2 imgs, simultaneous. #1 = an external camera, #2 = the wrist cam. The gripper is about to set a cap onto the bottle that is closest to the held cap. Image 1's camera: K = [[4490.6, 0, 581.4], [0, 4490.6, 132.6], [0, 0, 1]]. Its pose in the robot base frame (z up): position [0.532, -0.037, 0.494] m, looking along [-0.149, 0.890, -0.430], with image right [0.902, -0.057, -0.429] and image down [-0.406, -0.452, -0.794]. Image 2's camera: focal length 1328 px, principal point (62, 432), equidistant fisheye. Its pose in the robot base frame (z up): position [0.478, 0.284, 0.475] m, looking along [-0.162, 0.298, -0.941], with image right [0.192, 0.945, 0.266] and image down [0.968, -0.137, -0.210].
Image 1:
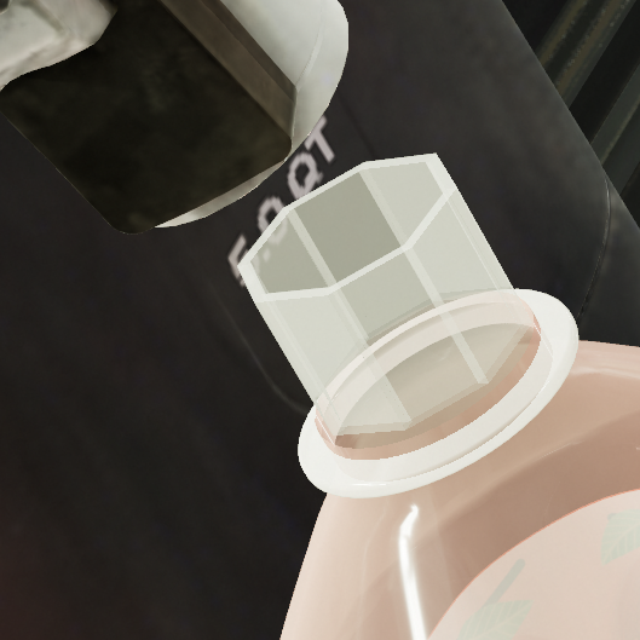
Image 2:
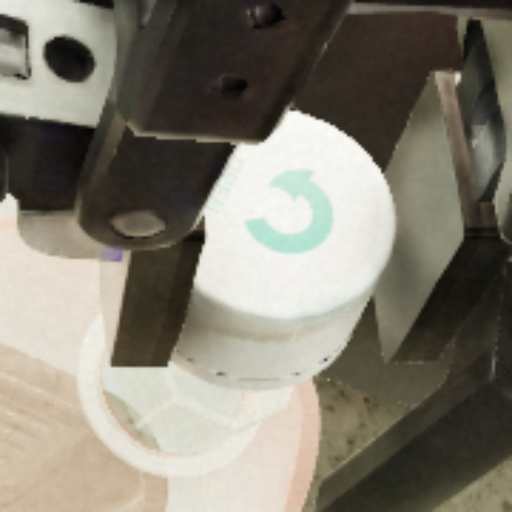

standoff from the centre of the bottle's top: 20.2 mm
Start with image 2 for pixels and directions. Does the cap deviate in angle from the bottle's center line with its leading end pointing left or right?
right
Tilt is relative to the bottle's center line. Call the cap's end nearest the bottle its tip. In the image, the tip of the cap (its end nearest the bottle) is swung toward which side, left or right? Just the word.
right
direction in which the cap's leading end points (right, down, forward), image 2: [-0.02, 0.32, 0.95]
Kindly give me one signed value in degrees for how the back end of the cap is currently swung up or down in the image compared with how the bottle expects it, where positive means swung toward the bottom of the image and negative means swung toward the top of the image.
-6.0°
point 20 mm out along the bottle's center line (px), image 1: (256, 69)
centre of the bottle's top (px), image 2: (229, 347)
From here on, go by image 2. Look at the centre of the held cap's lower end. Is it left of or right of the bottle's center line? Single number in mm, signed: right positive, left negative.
-5.7
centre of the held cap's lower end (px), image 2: (246, 287)
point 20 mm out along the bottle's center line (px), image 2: (285, 307)
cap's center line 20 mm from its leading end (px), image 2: (271, 218)
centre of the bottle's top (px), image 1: (346, 226)
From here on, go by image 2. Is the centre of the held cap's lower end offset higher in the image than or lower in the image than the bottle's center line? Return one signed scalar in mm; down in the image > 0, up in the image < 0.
-2.3
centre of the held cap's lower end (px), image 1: (224, 104)
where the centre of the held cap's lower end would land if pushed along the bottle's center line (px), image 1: (317, 263)
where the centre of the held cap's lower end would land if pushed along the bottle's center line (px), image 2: (193, 329)
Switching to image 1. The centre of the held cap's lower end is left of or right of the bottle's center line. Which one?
left
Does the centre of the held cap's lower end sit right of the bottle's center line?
no
